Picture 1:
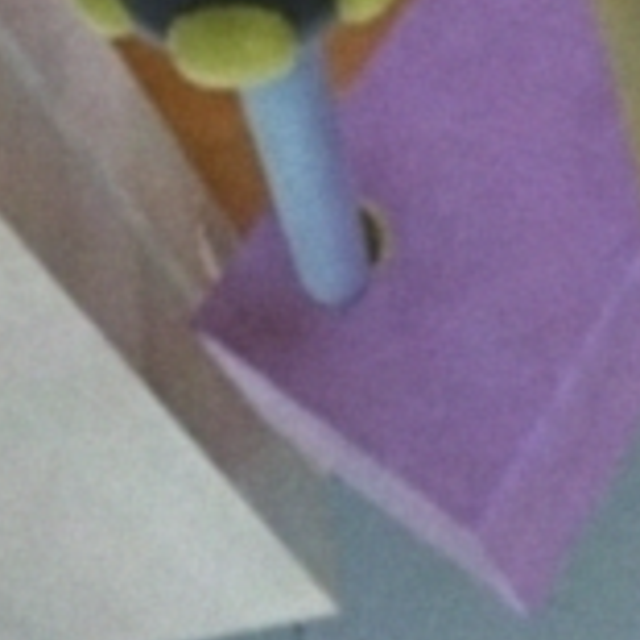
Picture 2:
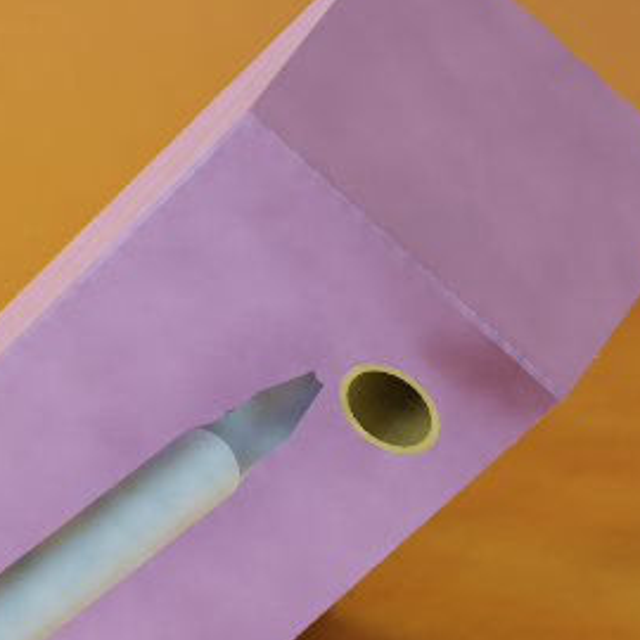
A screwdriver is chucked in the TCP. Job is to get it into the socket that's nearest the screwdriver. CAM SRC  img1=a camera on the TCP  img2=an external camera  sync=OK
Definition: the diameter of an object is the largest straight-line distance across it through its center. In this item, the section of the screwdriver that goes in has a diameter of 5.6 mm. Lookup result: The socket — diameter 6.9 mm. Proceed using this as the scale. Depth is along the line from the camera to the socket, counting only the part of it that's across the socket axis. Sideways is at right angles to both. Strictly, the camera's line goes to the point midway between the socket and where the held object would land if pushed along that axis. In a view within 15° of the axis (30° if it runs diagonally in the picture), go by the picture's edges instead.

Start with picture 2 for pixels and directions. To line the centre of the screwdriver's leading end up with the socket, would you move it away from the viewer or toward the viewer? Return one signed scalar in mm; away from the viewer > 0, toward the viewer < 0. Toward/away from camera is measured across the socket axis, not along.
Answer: 6.2
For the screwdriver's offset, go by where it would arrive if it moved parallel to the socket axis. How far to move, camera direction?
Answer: 6.2 mm away from the camera.
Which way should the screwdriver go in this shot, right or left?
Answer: It should go right.
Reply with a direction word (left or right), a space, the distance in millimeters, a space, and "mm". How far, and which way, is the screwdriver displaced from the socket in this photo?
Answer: left 5.6 mm
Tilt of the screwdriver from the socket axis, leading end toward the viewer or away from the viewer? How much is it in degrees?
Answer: 1 degree away
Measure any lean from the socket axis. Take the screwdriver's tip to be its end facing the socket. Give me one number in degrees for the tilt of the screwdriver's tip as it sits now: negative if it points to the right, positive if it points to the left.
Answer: -11°
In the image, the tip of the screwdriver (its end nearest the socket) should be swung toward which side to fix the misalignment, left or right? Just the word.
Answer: left
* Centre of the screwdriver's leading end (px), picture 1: [344, 304]
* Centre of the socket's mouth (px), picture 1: [344, 243]
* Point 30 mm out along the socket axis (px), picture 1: [258, 99]
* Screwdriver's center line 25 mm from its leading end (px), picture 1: [322, 221]
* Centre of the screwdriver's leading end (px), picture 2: [313, 381]
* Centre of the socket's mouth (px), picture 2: [389, 409]
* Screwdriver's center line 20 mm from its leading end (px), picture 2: [149, 507]
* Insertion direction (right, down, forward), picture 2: [0.45, -0.58, 0.68]
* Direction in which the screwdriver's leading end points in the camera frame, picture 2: [0.58, -0.44, 0.68]
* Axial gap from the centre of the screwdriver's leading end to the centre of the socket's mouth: 8.0 mm
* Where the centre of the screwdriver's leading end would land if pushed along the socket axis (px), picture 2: [362, 316]
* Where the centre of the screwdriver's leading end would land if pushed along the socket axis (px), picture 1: [365, 337]
